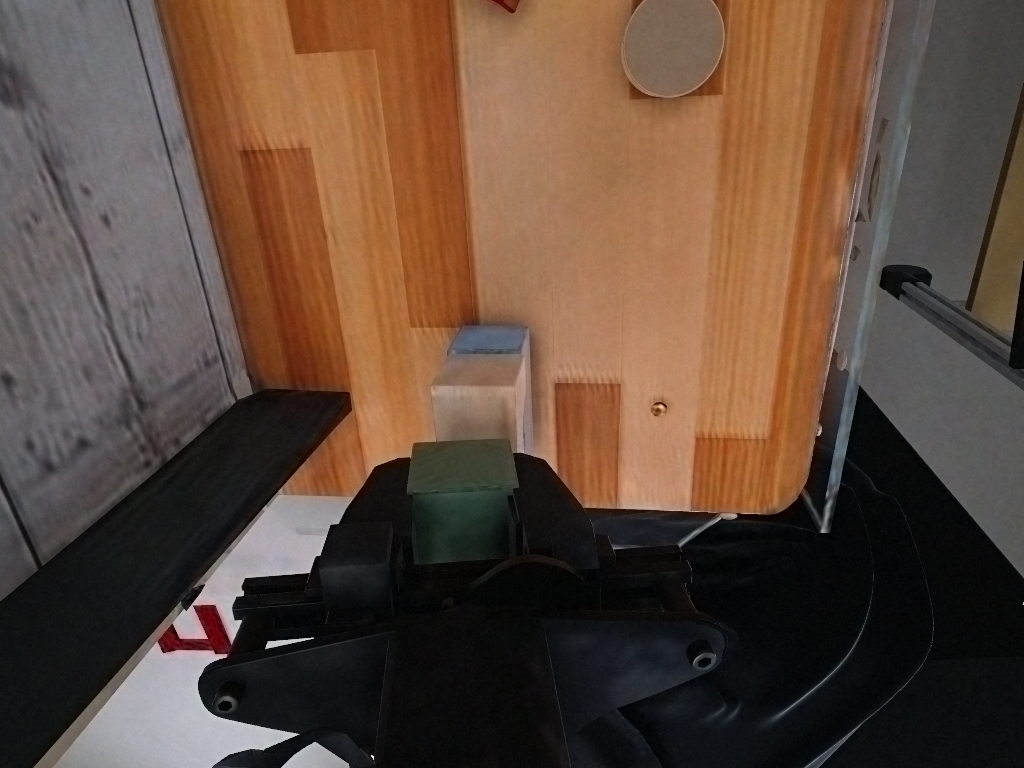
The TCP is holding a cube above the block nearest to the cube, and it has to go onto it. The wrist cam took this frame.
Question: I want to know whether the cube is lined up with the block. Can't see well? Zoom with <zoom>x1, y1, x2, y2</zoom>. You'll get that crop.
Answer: <zoom>340, 370, 590, 620</zoom>
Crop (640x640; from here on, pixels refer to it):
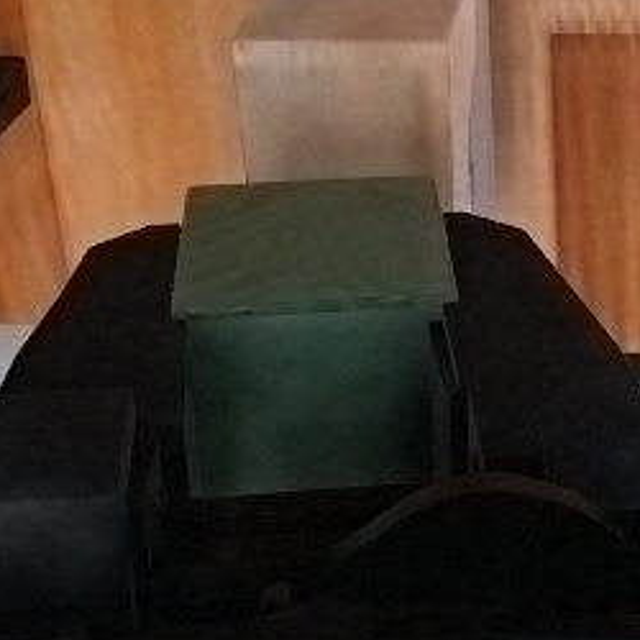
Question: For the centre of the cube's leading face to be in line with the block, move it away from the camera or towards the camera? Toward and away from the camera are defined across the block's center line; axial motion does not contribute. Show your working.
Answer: Leading end at x=316, y=293, block at x=345, y=147
Gap along the axis ≈ 31.4 mm
Pushed straight on, it lands at x=364, y=161
Its miss has a component of 6.4 px away from the camera
Scale that way ≈ 6.38 px/mm
Offset = 6.4 / 6.38 = 1.0 mm
=> Towards
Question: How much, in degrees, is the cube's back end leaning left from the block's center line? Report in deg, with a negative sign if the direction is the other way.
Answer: -11
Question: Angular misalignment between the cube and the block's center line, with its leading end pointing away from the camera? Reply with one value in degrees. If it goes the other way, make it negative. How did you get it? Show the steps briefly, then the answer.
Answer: Leading end at x=316, y=293
20 mm back along its center line: x=319, y=387
If it were straight, that would be at x=277, y=398
The difference has a component of 22.1 px towards the camera
At about 7.48 px/mm, that's 22.1 / 7.48 = 3.0 mm
Its back end leans asin(3.0 / 20) = 9° that way, so its leading end points away from the camera
=> 9
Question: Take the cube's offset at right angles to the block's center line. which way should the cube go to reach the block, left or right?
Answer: left
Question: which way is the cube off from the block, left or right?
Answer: right
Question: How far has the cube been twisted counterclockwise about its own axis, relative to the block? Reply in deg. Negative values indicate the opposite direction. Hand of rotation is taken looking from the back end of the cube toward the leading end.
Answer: -2
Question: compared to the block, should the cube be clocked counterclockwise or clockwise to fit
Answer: counterclockwise
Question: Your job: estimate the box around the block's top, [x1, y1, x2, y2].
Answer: [226, 39, 458, 251]
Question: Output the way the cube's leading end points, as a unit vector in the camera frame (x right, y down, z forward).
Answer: [-0.09, -0.35, 0.93]
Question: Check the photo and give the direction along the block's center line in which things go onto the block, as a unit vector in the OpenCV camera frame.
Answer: [0.14, -0.42, 0.90]
